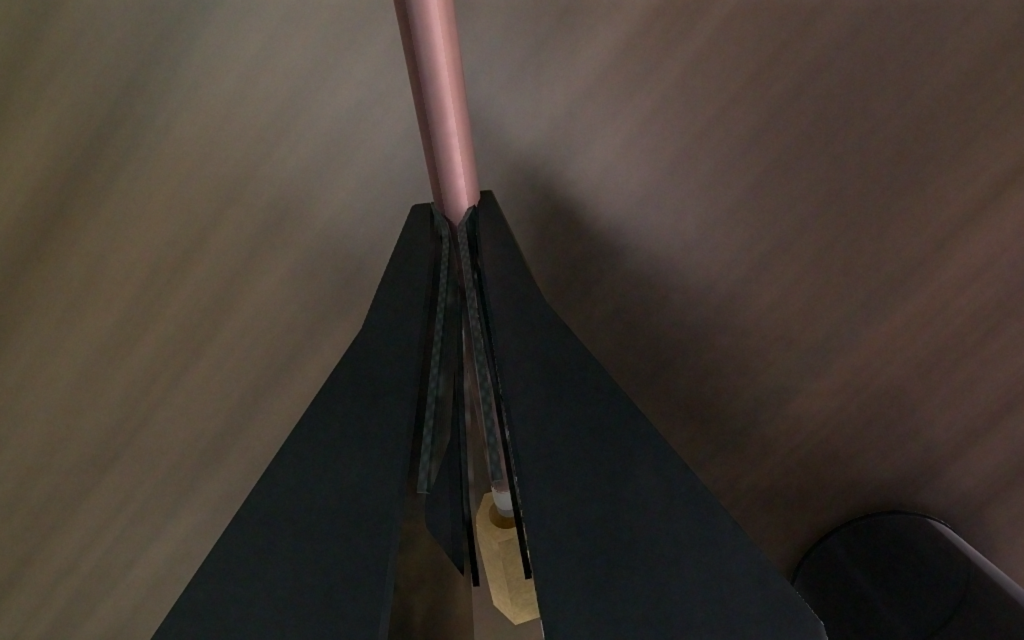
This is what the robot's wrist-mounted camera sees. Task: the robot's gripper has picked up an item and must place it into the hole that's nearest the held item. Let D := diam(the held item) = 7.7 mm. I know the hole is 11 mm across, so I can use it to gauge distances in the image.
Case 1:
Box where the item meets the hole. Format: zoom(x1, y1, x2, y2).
zoom(430, 420, 550, 540)
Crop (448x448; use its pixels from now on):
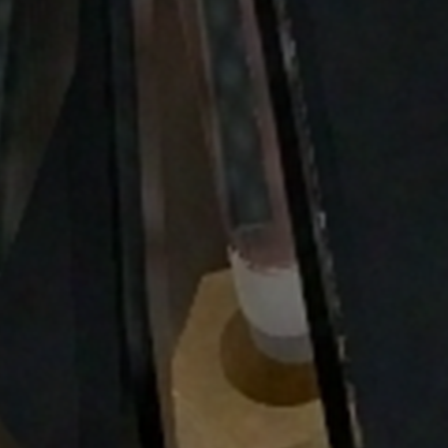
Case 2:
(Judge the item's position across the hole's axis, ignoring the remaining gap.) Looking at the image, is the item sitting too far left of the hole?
No
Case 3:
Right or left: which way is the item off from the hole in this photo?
It's off to the right.
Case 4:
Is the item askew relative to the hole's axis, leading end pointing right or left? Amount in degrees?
0°
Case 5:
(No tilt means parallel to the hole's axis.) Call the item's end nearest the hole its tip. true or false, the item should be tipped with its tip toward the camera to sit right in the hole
true
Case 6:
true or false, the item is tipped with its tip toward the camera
false
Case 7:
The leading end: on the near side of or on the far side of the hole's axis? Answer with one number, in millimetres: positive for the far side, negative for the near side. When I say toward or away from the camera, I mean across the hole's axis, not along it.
-0.3
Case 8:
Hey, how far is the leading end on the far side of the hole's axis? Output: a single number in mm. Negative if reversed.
-0.3
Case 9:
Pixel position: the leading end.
[295, 327]
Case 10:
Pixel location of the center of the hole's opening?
[289, 345]
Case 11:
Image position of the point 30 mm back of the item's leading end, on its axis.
[259, 115]
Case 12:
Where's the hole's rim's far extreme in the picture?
[278, 287]
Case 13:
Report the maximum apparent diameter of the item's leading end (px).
90 px
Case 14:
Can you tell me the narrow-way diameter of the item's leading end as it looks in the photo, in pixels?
82 px
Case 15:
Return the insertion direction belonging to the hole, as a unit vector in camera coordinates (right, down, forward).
[0.11, 0.79, 0.60]
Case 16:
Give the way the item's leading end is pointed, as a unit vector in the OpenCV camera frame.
[0.08, 0.69, 0.72]
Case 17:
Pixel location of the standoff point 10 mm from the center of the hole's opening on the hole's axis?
[274, 264]
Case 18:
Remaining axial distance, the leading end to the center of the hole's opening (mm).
2.5 mm
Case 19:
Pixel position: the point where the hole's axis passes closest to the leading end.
[285, 325]
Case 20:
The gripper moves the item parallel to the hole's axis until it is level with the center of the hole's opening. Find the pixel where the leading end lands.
[298, 346]
